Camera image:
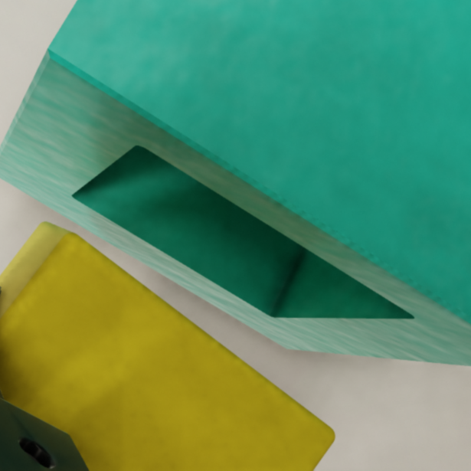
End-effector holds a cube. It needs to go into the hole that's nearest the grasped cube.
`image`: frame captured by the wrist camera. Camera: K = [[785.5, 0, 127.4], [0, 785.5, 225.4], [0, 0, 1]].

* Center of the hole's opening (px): [218, 248]
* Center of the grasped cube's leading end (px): [169, 310]
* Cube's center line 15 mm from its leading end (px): [116, 381]
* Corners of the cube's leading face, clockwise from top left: [43, 217], [70, 228], [342, 436], [234, 362]
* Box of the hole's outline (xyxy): [70, 143, 418, 319]
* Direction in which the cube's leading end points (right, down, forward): [0.60, -0.80, 0.08]

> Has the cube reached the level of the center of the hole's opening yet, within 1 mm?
No
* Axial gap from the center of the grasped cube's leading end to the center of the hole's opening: 0.0141 m
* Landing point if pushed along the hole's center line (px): [207, 238]

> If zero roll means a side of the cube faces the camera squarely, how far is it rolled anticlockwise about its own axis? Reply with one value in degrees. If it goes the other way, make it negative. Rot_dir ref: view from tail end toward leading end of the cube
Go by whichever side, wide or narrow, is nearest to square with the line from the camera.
-16

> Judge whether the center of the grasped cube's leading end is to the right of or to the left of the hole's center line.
Left

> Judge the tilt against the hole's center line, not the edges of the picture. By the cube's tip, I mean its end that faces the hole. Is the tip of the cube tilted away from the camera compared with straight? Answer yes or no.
no

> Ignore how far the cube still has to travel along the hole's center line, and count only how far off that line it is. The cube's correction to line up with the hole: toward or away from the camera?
Away

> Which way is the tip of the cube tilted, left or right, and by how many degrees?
Right, 9 degrees

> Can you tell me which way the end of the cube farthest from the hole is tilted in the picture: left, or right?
Left

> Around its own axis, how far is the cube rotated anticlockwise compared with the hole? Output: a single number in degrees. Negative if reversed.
-1
